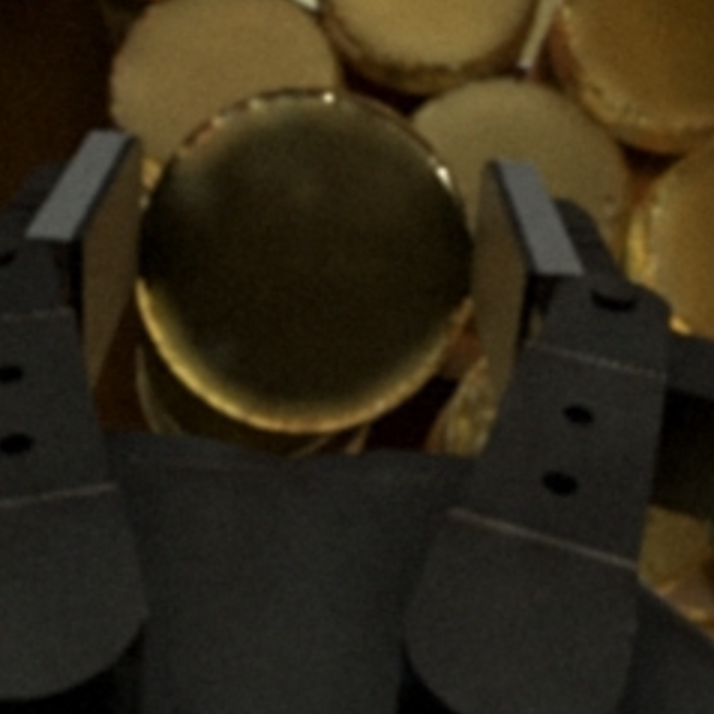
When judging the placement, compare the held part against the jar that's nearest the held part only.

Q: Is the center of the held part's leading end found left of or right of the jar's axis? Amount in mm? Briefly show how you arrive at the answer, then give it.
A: Bottom at x=305, y=252, jar at x=255, y=334
Gap along the axis ≈ 43.6 mm
Pushed straight on, it lands at x=306, y=318
Its miss has a component of 50.7 px right
Scale that way ≈ 5.26 px/mm
Offset = 50.7 / 5.26 = 9.6 mm
Answer: right, 9.6 mm
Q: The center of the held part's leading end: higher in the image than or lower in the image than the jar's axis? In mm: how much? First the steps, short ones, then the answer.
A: Bottom at x=305, y=252, jar at x=255, y=334
Gap along the axis ≈ 43.6 mm
Pushed straight on, it lands at x=306, y=318
Its miss has a component of 16.0 px up in the image
Scale that way ≈ 5.26 px/mm
Offset = 16.0 / 5.26 = 3.0 mm
Answer: higher, 3.0 mm
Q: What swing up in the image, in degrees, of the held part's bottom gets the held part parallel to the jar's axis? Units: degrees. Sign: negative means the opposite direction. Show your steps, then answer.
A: Bottom at x=305, y=252
10 mm back along its center line: x=304, y=260
If it were straight, that would be at x=305, y=232
The difference has a component of 26.8 px down in the image
At about 6.63 px/mm, that's 26.8 / 6.63 = 4.0 mm
Its top leans asin(4.0 / 10) = 24° that way, so its bottom points up in the image
Answer: -24
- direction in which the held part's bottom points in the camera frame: [0.00, 0.04, 1.00]
